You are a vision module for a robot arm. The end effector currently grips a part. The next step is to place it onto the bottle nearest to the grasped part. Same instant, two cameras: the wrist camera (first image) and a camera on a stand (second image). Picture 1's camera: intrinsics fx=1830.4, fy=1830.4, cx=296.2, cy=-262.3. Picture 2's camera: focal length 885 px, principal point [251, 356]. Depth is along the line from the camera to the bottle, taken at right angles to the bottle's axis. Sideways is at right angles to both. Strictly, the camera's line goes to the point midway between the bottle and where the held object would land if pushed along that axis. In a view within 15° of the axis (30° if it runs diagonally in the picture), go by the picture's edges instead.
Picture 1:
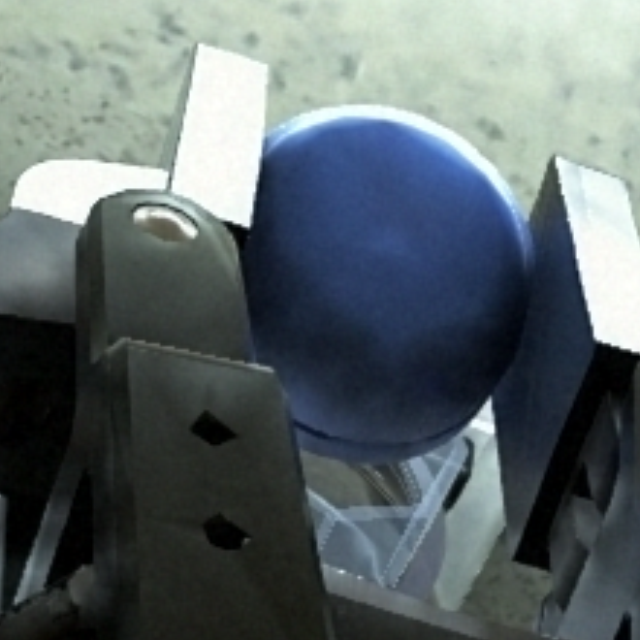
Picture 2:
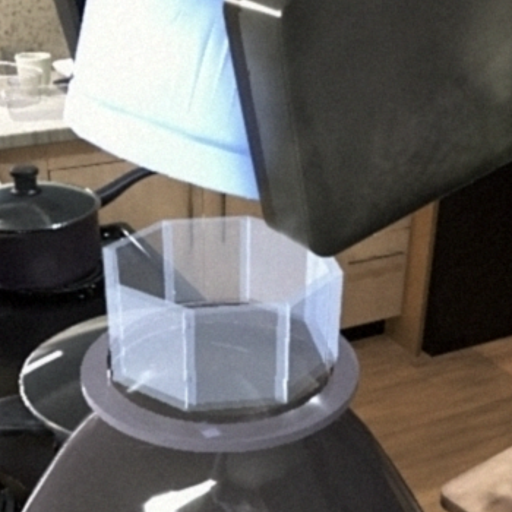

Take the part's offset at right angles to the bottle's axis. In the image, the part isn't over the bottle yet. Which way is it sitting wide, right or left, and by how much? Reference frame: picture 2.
Right, 0.9 mm

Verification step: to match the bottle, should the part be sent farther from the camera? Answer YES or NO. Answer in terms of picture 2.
YES

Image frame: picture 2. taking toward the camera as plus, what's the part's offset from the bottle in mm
+3.5 mm

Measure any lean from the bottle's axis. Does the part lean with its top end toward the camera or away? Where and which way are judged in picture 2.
away

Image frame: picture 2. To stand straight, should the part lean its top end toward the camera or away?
toward

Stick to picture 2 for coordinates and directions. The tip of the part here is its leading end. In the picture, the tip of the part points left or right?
left

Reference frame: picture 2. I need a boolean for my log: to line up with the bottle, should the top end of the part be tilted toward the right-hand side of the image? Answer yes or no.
no

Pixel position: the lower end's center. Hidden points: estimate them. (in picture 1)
[351, 307]

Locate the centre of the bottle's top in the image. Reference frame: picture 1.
[343, 410]

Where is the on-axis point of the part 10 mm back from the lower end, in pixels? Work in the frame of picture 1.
[377, 255]

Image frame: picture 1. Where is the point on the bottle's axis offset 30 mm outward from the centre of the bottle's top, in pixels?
[444, 196]

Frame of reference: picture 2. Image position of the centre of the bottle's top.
[219, 259]

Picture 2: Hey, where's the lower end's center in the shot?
[227, 156]

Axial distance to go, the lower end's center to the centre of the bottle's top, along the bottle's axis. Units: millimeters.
12.5 mm

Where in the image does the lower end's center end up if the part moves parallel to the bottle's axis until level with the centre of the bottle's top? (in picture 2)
[227, 272]

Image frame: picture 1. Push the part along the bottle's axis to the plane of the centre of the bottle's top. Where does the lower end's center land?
[311, 392]
